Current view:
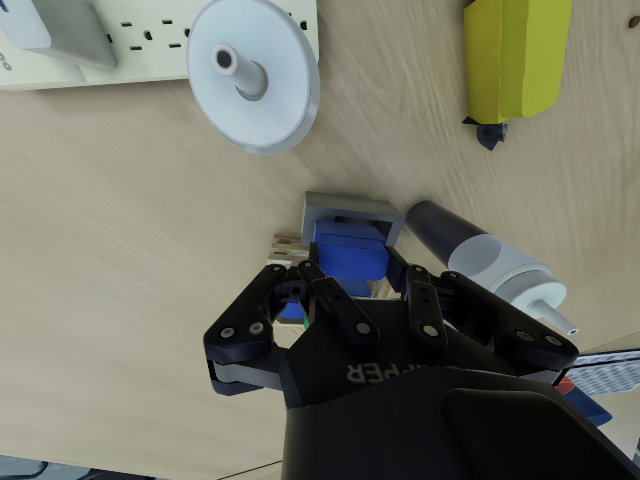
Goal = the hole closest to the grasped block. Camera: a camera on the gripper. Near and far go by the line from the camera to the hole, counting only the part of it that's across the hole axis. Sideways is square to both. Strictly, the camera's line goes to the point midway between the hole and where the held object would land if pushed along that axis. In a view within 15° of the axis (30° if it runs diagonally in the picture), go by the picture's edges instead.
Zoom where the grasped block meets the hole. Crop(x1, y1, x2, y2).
crop(280, 170, 430, 320)
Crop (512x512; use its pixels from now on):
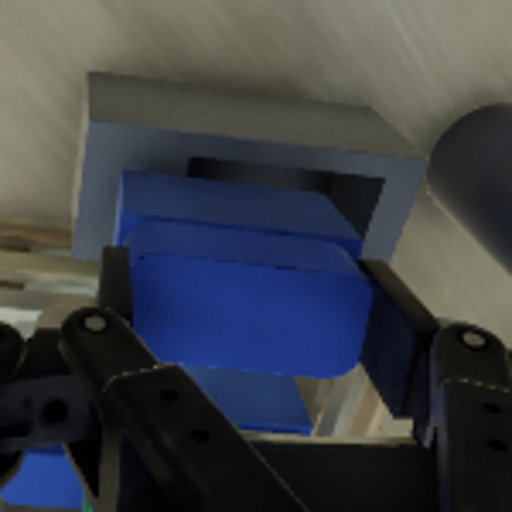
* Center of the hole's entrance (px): (277, 212)
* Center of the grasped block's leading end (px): (215, 228)
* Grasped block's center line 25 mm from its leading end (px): (226, 261)
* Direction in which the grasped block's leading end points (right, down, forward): [-0.01, -0.38, 0.93]
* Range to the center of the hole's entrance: 22.1 cm
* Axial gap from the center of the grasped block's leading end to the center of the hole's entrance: 6.1 mm
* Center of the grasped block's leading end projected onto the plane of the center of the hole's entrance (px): (212, 219)
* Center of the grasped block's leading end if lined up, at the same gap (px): (282, 221)

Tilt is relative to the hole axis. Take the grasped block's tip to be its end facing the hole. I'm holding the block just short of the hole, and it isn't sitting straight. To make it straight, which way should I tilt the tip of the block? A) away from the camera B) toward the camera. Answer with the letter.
B

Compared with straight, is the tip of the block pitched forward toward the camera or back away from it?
The tip is pitched back away from the camera.

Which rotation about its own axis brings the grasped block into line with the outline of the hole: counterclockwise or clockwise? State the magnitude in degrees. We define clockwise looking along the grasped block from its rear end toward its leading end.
1° clockwise
